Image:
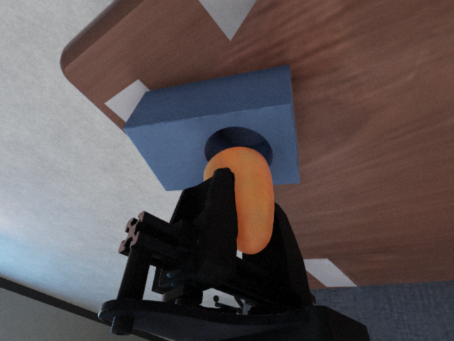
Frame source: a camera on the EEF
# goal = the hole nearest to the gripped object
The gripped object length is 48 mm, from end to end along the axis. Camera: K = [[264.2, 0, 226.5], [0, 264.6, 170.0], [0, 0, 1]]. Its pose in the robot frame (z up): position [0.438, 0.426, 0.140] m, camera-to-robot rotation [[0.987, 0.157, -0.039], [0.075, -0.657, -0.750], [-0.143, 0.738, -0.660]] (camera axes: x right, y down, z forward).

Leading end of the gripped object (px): [236, 173]
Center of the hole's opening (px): [238, 154]
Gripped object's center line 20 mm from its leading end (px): [242, 200]
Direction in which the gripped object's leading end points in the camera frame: [-0.12, -0.65, 0.75]
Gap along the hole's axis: 0.009 m
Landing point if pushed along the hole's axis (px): [238, 160]

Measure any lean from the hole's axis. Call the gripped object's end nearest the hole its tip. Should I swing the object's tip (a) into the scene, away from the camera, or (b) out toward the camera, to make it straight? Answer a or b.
b

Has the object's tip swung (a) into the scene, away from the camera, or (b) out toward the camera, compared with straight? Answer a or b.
a

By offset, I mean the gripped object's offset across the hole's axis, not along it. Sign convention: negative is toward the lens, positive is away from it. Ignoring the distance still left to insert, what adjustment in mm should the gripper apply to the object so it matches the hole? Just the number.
-5

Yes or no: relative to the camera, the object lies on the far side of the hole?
Yes

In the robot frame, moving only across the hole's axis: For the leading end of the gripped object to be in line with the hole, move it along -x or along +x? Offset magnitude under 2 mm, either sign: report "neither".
neither

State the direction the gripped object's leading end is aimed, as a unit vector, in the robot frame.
[-0.25, -0.14, -0.96]

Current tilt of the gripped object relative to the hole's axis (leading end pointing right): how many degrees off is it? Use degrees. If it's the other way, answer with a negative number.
-14

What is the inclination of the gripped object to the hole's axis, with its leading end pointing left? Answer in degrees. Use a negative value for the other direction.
+14

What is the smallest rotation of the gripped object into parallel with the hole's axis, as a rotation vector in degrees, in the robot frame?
[8, -14, 0]

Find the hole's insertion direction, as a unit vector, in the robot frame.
[0.00, 0.00, -1.00]
